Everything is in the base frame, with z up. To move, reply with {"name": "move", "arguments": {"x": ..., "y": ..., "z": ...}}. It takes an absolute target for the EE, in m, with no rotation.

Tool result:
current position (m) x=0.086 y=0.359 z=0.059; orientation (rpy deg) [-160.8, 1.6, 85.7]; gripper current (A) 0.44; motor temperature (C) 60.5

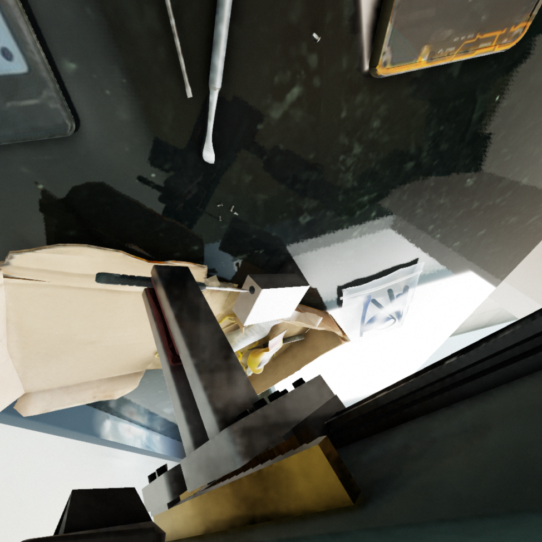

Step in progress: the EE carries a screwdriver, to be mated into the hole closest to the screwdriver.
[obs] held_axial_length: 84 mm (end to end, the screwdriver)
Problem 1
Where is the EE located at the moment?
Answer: x=0.086 y=0.359 z=0.059
